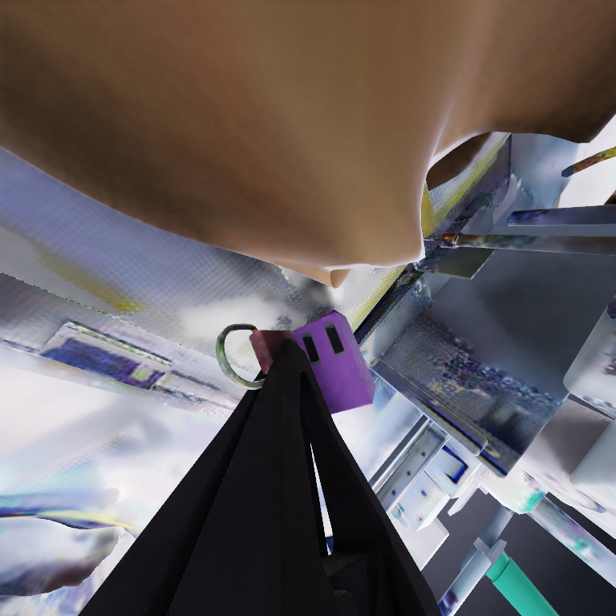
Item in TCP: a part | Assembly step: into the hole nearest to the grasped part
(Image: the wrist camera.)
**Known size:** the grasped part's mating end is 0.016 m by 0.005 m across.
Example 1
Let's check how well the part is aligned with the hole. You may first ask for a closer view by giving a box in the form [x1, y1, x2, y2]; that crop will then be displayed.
[180, 250, 330, 400]
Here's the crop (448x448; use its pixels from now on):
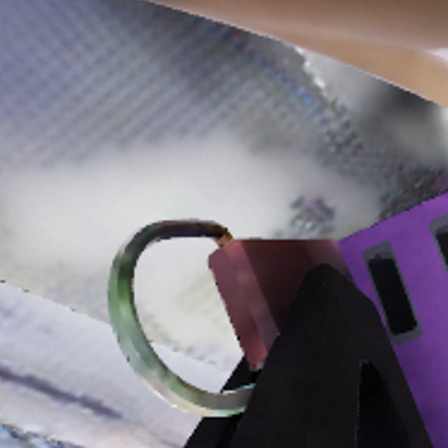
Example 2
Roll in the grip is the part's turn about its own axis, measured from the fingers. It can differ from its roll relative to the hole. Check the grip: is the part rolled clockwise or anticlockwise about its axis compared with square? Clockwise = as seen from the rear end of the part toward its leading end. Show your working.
Across its leading end, its midline runs from (324, 242) to (364, 327)
Square in the fingers, that would run from (329, 240) to (359, 329)
So it's rolled about 7° anticlockwise
So: Anticlockwise
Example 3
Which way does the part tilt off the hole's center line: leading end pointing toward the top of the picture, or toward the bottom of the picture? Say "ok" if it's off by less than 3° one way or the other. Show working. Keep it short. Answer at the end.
Leading end at (344, 284)
30 mm back along its center line: (231, 305)
If it were straight, that would be at (231, 299)
The difference has a component of 6.1 px toward the bottom of the picture
At about 8.39 px/mm, that's 6.1 / 8.39 = 0.7 mm
Its rear end leans asin(0.7 / 30) = 1° that way, so its leading end points toward the top of the picture
So: ok
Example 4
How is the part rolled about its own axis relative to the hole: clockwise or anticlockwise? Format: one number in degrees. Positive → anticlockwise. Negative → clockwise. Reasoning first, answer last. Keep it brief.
Across its leading end, its midline runs from (324, 242) to (364, 327)
Matched to the hole, that would run from (329, 240) to (359, 329)
So it's rolled about 7° anticlockwise
So: 7
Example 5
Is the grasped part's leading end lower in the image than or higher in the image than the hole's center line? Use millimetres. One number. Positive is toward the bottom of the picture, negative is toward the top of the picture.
-3.0
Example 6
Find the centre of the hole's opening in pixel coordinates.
(391, 292)
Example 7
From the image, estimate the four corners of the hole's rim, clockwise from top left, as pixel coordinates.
(366, 259), (389, 248), (418, 327), (393, 336)
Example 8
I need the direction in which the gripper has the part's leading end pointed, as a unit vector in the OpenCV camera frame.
[0.39, 0.10, 0.92]
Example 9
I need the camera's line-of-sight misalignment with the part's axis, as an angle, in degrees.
28
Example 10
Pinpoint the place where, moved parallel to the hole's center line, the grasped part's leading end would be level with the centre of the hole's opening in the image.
(390, 277)
